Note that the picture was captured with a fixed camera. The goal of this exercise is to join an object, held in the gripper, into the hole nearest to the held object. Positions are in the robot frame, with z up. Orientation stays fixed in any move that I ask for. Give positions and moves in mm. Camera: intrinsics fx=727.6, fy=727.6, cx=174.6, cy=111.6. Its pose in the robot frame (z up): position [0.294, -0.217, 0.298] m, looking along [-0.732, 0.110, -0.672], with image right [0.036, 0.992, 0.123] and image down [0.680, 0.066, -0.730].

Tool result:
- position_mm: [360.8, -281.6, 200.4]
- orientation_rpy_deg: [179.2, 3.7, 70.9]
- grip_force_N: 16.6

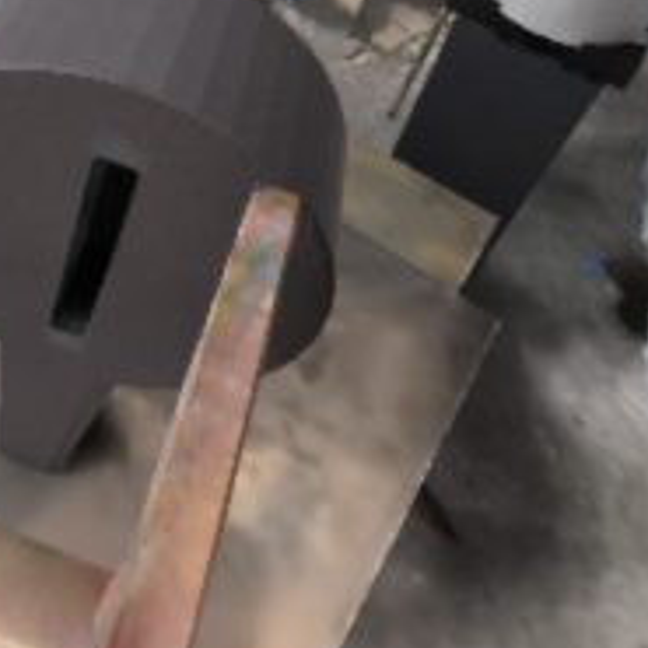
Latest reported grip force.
16.6 N
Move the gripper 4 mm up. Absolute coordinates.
[360.8, -281.6, 204.4]
